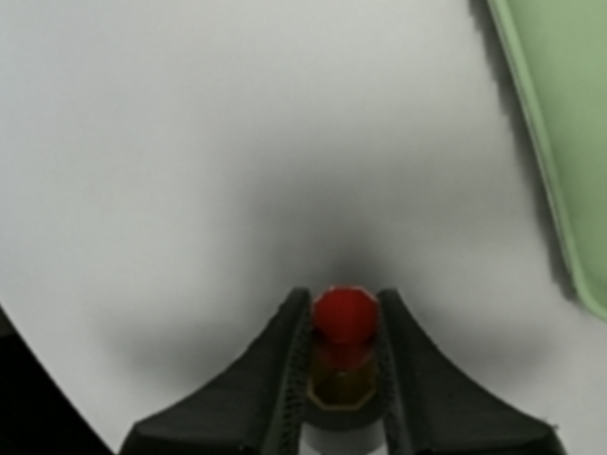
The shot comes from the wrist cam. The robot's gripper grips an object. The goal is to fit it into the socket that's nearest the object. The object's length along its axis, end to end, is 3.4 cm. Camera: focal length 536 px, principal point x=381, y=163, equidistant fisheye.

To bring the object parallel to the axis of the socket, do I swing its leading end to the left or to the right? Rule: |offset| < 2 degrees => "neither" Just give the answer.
Right

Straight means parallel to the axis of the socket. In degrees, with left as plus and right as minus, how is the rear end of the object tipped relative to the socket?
-5.7°

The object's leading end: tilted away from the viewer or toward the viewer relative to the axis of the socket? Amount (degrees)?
Away, 1.1 degrees

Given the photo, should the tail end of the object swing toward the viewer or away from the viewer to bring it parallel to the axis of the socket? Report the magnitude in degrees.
Away, 1.1 degrees

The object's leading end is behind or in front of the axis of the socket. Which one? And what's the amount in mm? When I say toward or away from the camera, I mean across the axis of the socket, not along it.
In front, 1 mm

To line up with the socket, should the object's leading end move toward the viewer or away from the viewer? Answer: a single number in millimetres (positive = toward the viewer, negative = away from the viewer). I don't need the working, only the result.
-1

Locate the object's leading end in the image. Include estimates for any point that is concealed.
x=341, y=372

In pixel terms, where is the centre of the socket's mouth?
x=340, y=373

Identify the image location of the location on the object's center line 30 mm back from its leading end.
x=346, y=322

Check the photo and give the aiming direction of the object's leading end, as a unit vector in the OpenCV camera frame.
[-0.10, 0.74, 0.67]

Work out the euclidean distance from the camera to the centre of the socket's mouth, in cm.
16.6 cm

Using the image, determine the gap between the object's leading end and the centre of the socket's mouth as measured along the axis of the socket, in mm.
2 mm

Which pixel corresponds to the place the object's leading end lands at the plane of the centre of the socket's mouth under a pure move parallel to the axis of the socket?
x=341, y=376
